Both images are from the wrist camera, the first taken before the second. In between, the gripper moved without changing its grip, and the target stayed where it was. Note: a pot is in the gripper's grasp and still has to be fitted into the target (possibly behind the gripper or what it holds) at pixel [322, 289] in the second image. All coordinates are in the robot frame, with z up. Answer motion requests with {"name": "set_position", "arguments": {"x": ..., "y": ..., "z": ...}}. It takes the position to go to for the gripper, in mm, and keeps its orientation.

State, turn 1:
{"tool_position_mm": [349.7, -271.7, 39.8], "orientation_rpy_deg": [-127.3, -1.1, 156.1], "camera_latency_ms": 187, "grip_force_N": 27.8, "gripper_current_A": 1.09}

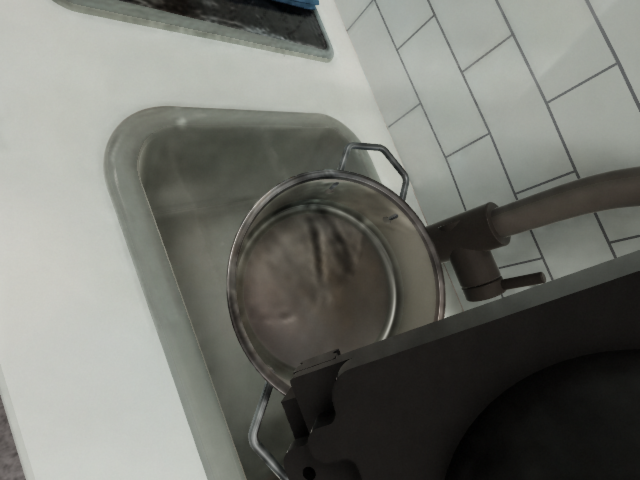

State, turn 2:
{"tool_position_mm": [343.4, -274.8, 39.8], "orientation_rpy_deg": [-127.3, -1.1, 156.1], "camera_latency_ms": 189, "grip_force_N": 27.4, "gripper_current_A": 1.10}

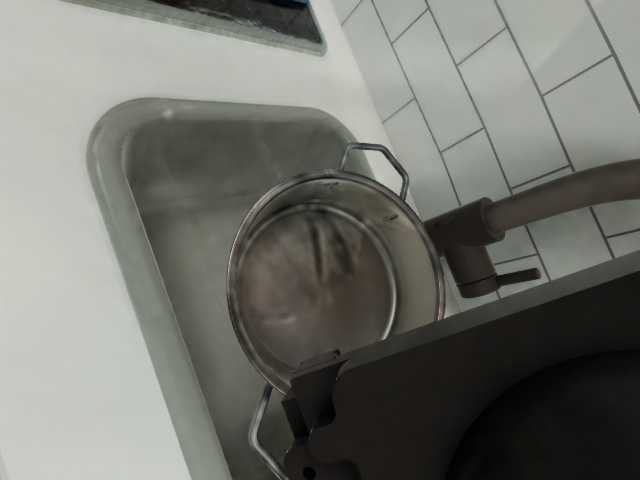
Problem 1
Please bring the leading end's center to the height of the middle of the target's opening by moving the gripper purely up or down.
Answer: {"name": "set_position", "arguments": {"x": 343.4, "y": -274.8, "z": 17.0}}
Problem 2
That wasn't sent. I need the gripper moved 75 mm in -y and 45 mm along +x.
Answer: {"name": "set_position", "arguments": {"x": 388.4, "y": -349.8, "z": 39.8}}
